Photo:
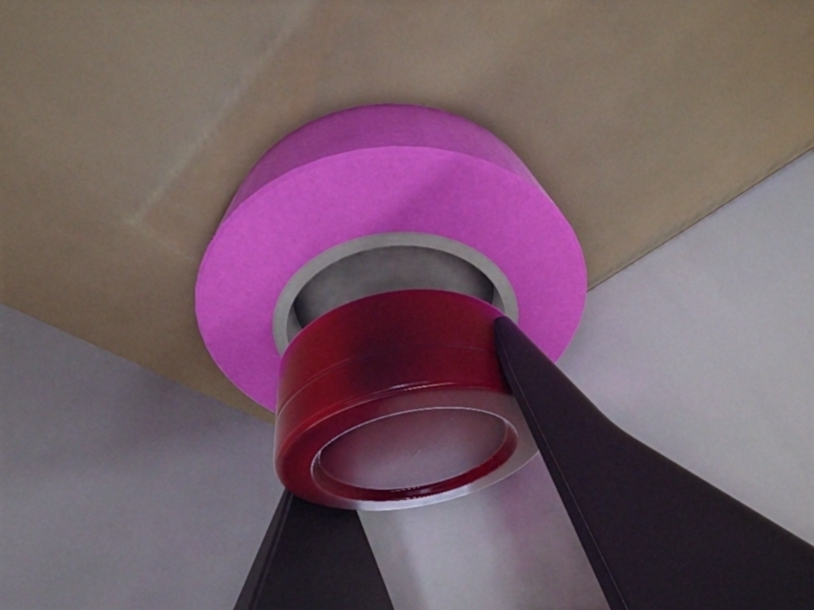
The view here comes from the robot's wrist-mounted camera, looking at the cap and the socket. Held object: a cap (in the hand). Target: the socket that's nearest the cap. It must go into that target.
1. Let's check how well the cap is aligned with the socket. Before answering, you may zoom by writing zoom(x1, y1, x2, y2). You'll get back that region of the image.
zoom(210, 180, 640, 610)
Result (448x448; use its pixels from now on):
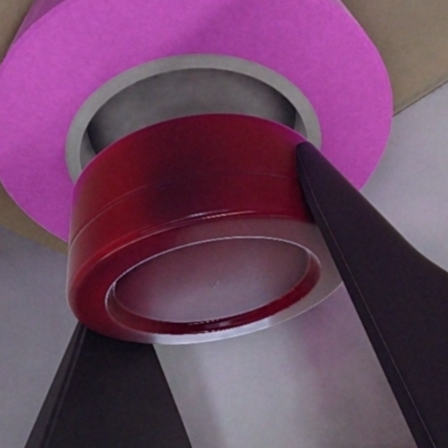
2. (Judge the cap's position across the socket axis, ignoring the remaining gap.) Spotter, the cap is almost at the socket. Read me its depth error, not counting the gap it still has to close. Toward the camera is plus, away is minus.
+2 mm
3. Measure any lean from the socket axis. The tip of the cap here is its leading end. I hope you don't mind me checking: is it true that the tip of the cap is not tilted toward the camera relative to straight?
No
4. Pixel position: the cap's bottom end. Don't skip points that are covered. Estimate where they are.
[200, 202]
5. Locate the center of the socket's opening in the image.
[196, 163]
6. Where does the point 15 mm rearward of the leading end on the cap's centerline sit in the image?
[213, 282]
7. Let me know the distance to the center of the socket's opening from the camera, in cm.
8.6 cm
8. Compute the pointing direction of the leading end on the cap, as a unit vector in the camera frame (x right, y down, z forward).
[-0.15, -0.71, 0.69]
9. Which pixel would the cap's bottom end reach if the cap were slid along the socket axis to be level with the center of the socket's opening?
[196, 156]
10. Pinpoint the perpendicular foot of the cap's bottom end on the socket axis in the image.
[200, 209]
